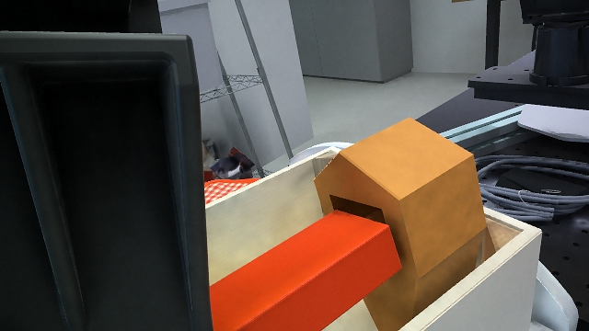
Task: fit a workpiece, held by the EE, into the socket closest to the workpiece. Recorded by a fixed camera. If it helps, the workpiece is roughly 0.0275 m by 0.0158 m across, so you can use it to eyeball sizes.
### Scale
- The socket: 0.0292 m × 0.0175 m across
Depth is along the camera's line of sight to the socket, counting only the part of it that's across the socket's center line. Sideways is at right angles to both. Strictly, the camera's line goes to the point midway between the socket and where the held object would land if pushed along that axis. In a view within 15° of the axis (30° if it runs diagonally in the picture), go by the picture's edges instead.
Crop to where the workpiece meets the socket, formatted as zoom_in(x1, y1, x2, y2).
zoom_in(190, 41, 480, 331)
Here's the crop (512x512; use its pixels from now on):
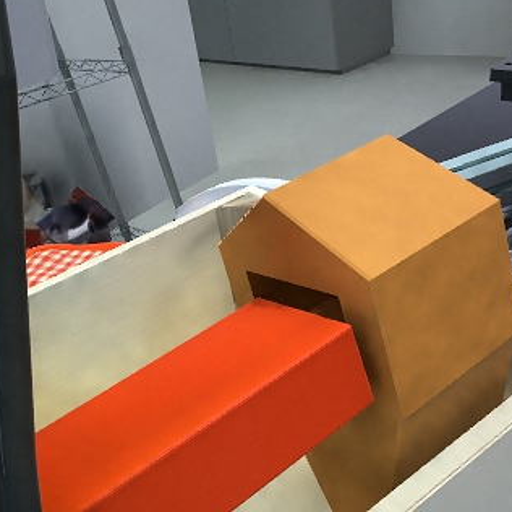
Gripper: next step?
Shift the workpiece 5.3 mm up in the image and 5.8 mm away from the camera. Then guide it straight in.
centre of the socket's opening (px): [298, 320]
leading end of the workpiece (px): [312, 344]
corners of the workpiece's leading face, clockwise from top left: [258, 295], [352, 323], [376, 402], [281, 361]
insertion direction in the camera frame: [0.82, -0.39, 0.42]
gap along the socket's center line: 3.6 mm
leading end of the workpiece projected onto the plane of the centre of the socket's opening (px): [326, 335]
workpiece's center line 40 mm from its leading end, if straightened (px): [133, 459]
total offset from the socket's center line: 7.9 mm
